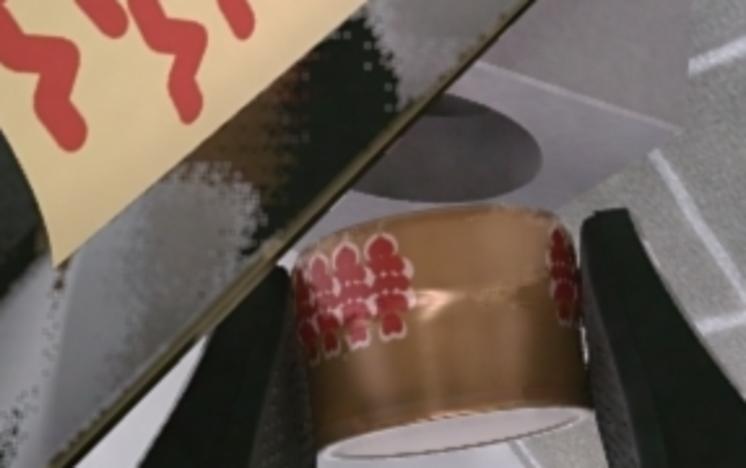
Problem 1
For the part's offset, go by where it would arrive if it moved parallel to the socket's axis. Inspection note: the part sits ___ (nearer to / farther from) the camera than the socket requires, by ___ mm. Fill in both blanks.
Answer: Nearer to, 5.3 mm

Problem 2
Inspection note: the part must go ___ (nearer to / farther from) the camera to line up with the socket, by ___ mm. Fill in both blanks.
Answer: Farther from, 5.3 mm

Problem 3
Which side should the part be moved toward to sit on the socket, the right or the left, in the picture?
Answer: left

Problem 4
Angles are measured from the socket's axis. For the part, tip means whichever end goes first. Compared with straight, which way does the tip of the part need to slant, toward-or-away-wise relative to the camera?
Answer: Away from the camera

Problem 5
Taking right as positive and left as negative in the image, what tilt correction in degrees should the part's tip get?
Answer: 15°

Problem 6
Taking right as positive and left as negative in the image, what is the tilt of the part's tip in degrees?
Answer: -15°

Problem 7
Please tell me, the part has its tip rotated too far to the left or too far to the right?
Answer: Too far to the left.
